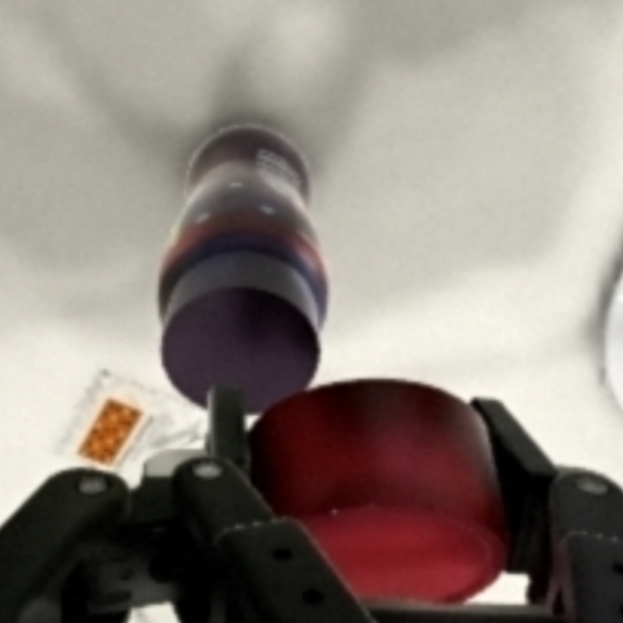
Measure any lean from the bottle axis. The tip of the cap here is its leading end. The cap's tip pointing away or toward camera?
toward
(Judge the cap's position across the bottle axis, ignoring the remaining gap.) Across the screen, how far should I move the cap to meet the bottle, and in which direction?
26.8 mm to the left
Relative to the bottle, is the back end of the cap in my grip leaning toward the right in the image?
No
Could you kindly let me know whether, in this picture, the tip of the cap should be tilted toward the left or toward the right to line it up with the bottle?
The tip should be tilted toward the left.
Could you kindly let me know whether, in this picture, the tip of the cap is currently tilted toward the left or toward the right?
The tip is tilted toward the right.
